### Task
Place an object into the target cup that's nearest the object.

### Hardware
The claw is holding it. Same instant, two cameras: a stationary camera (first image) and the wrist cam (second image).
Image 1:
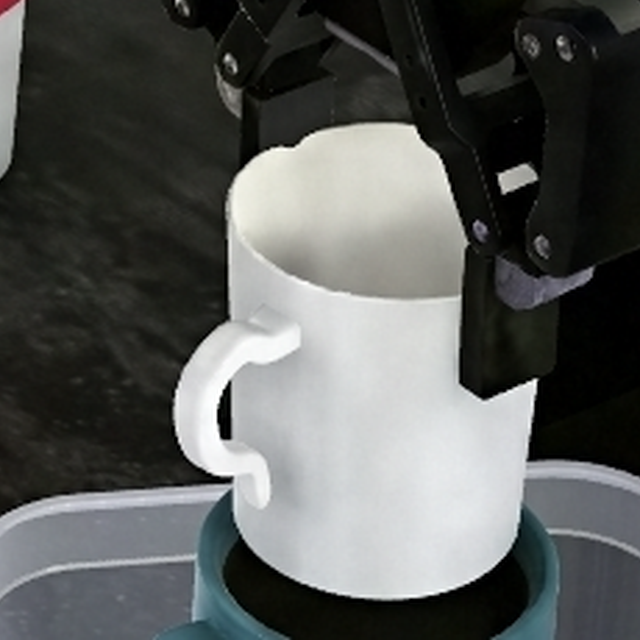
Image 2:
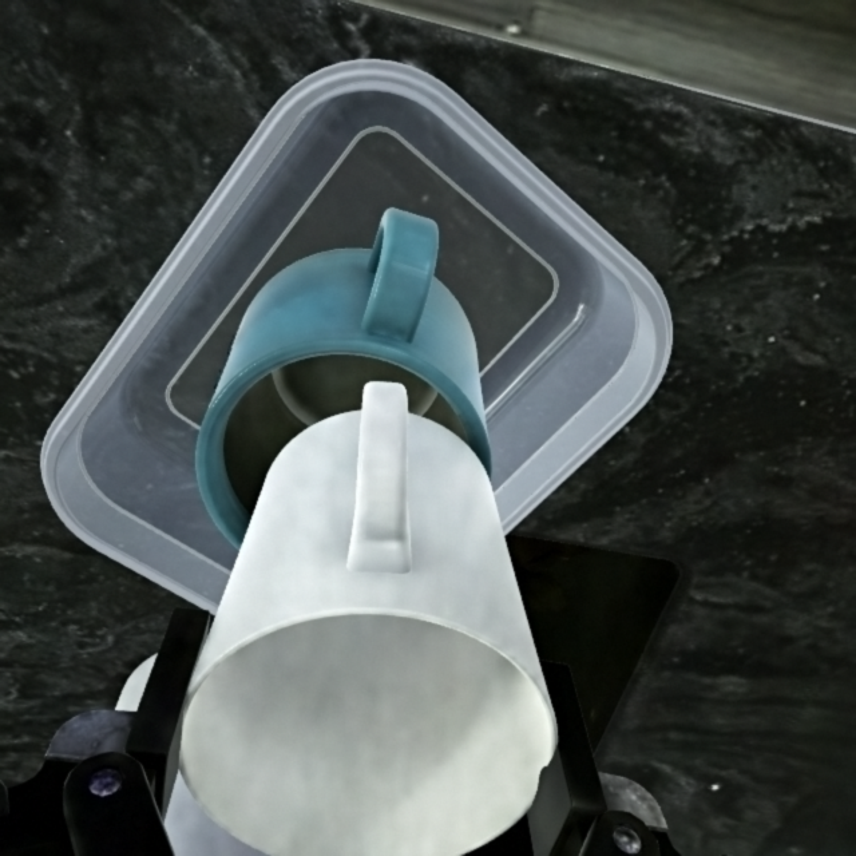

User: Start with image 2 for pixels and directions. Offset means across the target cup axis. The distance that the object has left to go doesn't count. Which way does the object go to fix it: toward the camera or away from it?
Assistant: Toward the camera, 9.7 mm.
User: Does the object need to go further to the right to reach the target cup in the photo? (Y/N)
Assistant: N
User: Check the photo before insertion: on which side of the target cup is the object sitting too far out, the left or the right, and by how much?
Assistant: The right, 10.0 mm
